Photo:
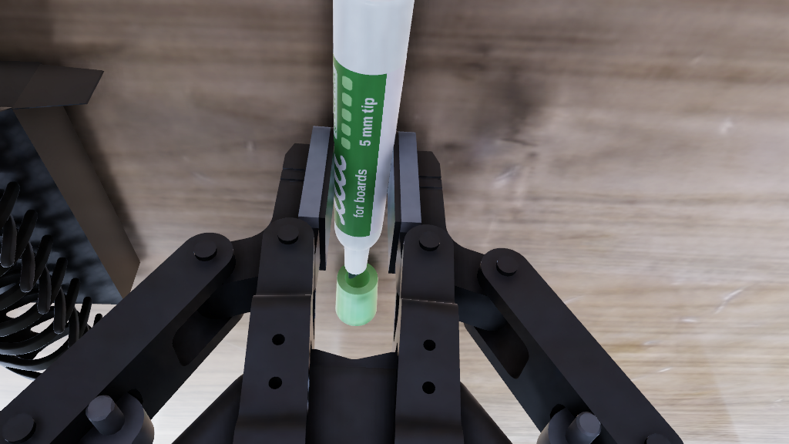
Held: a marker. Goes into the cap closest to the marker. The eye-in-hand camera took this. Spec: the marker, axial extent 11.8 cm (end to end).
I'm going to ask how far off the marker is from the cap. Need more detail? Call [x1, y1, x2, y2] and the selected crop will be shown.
[300, 220, 400, 320]
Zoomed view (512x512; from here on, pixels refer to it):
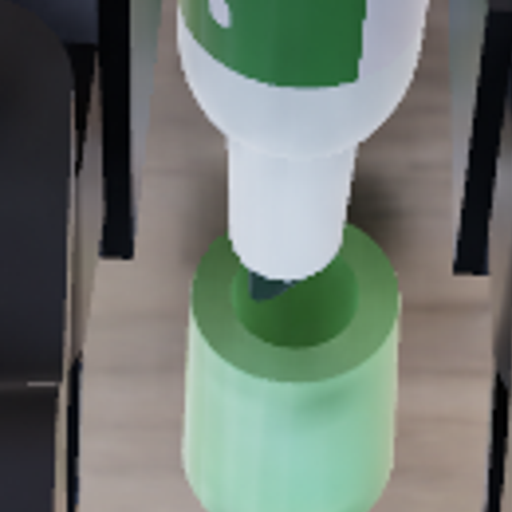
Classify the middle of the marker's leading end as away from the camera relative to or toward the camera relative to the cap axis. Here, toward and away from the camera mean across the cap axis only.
Toward
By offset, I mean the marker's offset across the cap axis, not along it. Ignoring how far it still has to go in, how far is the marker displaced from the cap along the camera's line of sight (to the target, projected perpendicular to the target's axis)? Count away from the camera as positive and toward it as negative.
-1.8 mm
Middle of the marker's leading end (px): x=271, y=292
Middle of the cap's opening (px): x=295, y=294
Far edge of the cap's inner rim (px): x=297, y=241
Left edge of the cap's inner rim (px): x=230, y=292
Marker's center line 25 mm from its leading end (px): x=283, y=87
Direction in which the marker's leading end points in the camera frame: [-0.09, 0.62, 0.78]
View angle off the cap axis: 34 degrees
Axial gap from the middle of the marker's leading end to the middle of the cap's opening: 3.0 mm
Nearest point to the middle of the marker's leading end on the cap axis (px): x=296, y=272
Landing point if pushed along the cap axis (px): x=270, y=314
